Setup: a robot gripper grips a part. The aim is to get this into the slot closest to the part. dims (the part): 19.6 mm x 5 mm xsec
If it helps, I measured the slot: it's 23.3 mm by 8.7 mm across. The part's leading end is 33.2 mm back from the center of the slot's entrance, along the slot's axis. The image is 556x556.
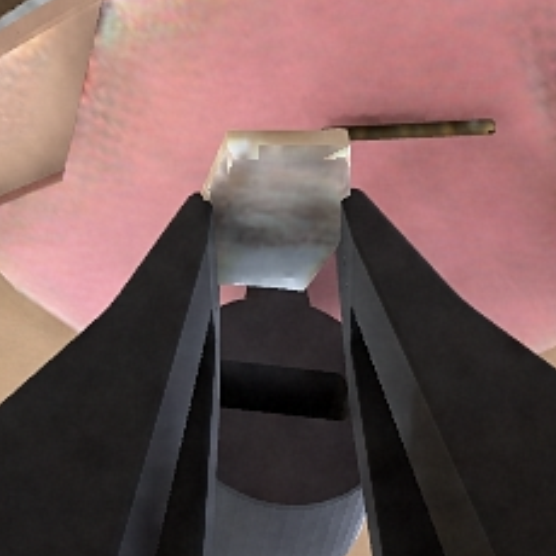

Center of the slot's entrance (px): [279, 389]
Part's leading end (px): [258, 276]
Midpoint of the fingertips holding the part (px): [276, 227]
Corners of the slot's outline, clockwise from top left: [209, 357], [348, 373], [352, 422], [206, 405]
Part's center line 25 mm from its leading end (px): [291, 144]
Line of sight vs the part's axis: 39°
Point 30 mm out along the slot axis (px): [309, 259]
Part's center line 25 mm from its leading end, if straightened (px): [286, 134]
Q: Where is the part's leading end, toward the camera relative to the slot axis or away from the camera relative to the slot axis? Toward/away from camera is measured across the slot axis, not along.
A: Toward
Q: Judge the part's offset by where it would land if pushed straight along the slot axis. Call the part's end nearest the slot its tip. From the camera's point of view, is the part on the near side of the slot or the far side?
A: The near side.
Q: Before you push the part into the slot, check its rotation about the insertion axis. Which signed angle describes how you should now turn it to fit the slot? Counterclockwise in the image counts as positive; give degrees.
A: -4°
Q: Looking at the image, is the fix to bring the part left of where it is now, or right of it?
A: The fix is to bring it right.
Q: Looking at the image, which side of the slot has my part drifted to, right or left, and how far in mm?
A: Left, 6.5 mm
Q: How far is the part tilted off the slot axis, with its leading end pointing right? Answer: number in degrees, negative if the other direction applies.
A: -2
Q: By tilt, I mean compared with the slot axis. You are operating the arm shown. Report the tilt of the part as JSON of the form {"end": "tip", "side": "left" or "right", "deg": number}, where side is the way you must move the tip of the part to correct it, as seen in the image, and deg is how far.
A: {"end": "tip", "side": "right", "deg": 2}
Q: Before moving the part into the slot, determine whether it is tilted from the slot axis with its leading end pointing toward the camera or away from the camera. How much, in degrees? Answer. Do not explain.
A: Away, 4°
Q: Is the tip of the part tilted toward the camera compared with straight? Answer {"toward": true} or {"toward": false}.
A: {"toward": false}
